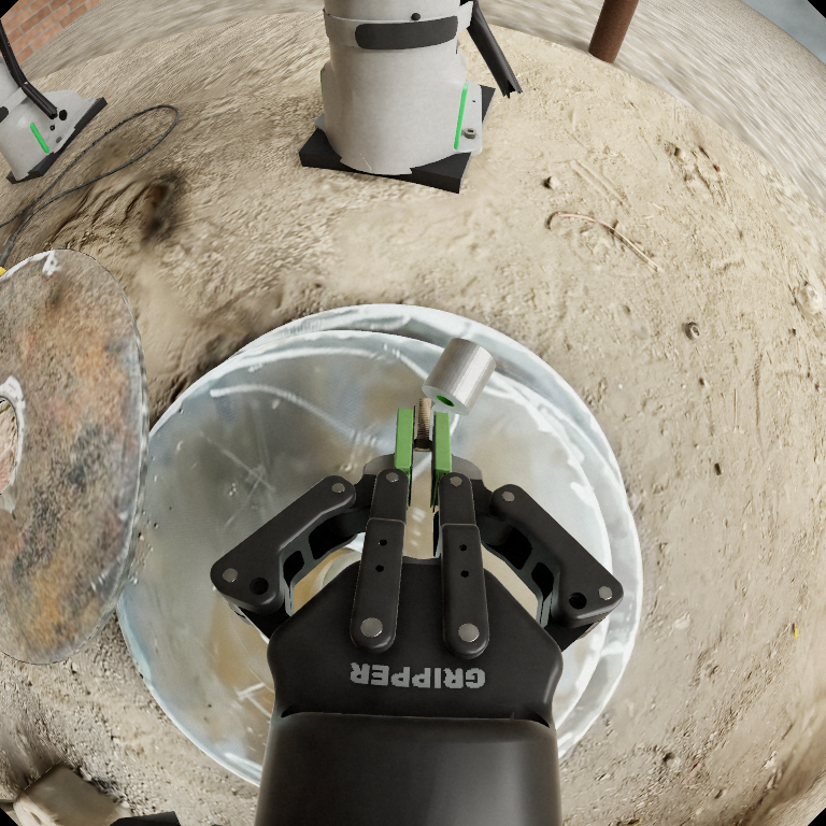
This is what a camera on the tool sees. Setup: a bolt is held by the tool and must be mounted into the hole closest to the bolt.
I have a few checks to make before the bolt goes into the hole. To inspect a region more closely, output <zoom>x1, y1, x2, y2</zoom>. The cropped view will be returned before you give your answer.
<zoom>360, 370, 470, 480</zoom>
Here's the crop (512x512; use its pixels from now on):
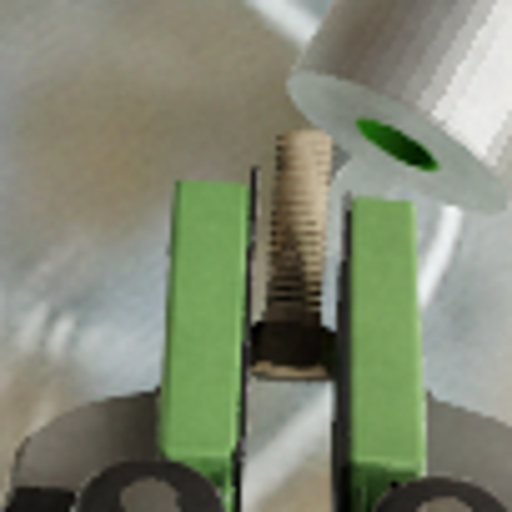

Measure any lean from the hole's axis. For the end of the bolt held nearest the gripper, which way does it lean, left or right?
right

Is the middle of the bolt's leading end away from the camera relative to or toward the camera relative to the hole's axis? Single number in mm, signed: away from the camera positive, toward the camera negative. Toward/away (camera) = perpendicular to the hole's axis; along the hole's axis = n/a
4.1
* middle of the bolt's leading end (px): (305, 135)
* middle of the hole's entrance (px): (397, 145)
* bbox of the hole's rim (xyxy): [360, 121, 434, 168]
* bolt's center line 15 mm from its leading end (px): (295, 278)
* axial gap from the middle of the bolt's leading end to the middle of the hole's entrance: 2.9 mm
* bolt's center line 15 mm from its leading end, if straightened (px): (232, 258)
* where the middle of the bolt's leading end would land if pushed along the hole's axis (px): (320, 111)
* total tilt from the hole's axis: 26°
